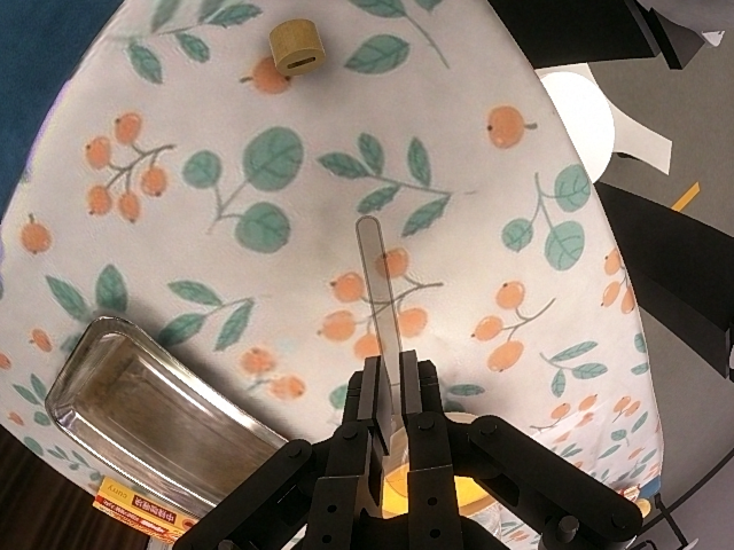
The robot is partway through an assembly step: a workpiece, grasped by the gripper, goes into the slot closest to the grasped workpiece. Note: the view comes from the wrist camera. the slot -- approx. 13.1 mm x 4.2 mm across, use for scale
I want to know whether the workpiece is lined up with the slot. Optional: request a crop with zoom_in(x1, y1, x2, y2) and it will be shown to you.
zoom_in(200, 0, 570, 370)
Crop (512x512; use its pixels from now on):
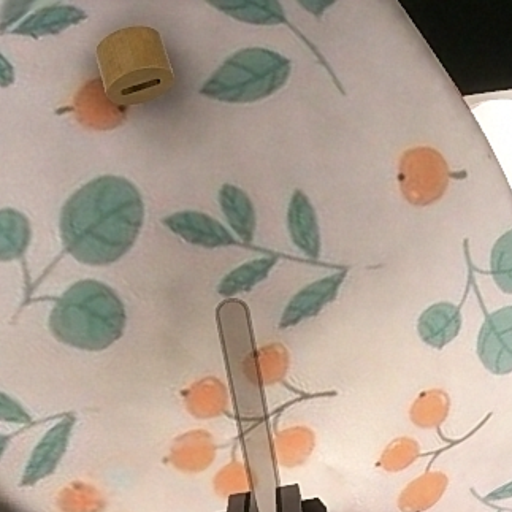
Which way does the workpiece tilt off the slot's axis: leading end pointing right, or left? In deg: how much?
6 deg right
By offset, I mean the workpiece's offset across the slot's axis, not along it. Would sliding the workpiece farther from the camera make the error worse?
Yes
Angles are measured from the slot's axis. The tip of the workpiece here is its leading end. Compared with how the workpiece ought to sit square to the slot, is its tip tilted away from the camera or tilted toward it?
Away from the camera
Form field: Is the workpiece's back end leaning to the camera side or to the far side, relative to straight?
The back end leans 7° to the camera side.
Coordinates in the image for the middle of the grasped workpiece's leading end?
[229, 298]
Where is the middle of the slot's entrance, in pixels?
[140, 86]
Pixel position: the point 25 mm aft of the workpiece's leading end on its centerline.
[244, 378]
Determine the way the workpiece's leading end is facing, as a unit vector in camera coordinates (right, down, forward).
[-0.18, -0.98, 0.04]
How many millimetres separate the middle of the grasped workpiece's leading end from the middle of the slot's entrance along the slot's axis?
74 mm
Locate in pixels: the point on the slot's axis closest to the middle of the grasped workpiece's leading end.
[205, 303]
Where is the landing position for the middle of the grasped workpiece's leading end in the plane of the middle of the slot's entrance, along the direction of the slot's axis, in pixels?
[165, 90]
